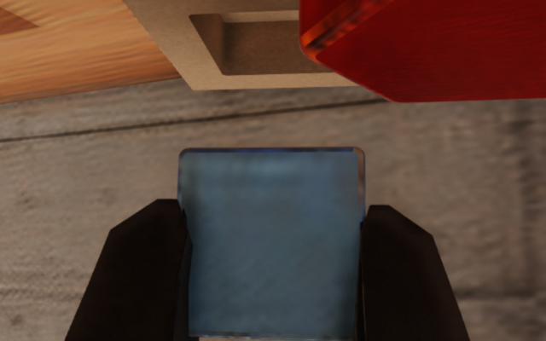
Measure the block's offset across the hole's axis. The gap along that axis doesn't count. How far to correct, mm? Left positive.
-2 mm

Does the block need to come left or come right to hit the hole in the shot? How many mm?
Right, 2 mm

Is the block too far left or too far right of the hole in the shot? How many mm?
Left, 2 mm

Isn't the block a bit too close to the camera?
Yes

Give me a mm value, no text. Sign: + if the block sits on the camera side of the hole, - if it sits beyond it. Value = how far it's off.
12
